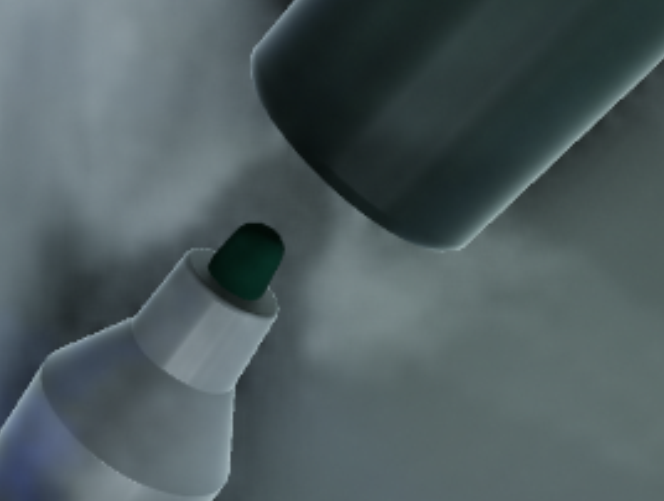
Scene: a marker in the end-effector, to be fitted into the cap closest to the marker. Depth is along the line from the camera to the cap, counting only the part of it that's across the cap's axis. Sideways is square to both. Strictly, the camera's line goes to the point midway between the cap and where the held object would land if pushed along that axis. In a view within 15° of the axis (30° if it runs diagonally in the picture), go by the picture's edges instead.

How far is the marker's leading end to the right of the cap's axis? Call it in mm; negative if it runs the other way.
-0.5
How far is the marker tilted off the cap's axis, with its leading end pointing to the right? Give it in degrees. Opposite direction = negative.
-8
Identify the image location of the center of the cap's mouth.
(356, 150)
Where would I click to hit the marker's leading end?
(270, 230)
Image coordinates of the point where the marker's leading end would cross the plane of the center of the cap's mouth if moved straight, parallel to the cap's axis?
(350, 144)
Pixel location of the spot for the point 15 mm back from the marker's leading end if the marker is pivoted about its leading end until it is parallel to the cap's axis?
(122, 387)
